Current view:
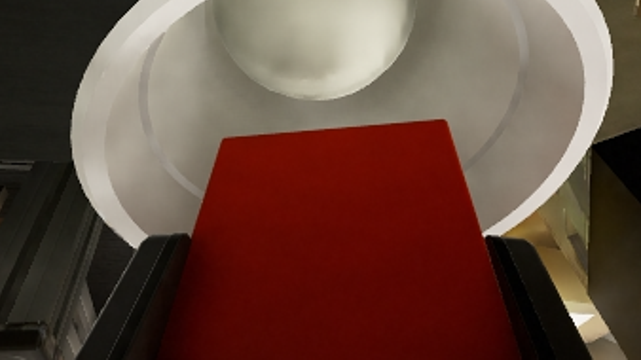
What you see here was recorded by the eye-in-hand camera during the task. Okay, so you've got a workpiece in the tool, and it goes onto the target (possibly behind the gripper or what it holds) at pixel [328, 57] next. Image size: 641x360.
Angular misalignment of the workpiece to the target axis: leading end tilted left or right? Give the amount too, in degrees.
Right, 9°
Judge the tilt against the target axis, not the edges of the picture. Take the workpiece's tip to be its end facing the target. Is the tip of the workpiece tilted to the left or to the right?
The tip is tilted to the right.
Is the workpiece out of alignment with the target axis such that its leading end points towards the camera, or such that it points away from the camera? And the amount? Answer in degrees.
Away, 3°
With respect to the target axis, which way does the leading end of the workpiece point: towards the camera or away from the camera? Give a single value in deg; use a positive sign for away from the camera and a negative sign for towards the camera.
3
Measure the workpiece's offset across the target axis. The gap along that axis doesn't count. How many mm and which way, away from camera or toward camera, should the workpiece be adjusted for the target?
11.9 mm toward the camera.
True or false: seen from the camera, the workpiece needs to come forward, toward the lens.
True
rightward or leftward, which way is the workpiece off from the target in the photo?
leftward
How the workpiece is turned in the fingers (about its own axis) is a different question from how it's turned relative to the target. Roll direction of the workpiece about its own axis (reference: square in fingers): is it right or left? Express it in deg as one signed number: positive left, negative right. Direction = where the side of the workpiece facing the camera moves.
6
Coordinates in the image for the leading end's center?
(343, 196)
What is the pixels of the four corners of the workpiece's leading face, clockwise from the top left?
(220, 135), (446, 116), (439, 244), (270, 253)
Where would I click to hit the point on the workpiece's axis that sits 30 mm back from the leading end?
(345, 345)
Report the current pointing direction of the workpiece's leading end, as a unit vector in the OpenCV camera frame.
[0.03, -0.62, 0.79]
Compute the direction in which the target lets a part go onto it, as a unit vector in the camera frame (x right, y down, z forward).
[-0.13, -0.63, 0.77]
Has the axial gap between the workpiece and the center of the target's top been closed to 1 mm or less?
No
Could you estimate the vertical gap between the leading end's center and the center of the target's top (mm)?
36.7 mm
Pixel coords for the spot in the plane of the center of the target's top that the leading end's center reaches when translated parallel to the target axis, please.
(322, 92)
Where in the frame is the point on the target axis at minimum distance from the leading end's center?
(353, 159)
